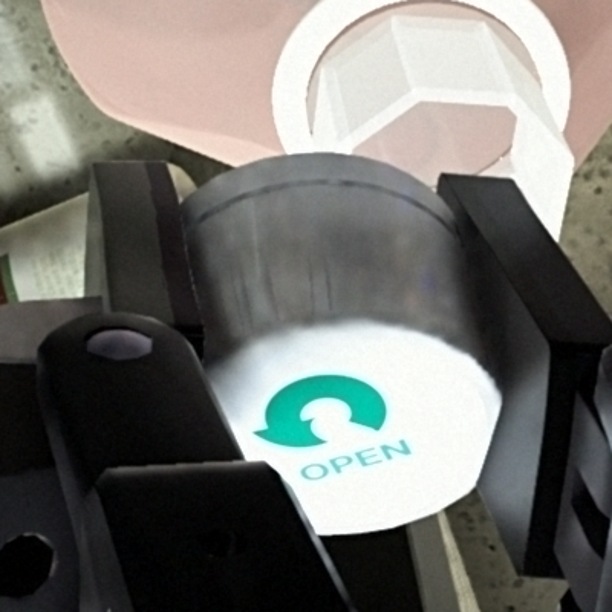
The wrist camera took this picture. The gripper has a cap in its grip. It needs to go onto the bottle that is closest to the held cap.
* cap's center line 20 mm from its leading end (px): x=331, y=430
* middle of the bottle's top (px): x=448, y=194
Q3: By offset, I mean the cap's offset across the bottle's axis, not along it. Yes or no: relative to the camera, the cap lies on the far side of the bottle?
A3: Yes
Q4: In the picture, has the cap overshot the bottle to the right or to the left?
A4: It has overshot to the left.
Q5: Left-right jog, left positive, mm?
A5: -15.6 mm
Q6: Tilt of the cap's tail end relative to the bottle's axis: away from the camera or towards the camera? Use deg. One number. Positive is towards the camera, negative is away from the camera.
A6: -12
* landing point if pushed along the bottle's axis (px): x=299, y=233
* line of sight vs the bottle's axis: 32 degrees
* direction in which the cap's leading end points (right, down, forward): [0.03, -0.59, 0.81]
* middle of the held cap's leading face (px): x=305, y=268
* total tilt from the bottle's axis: 12 degrees
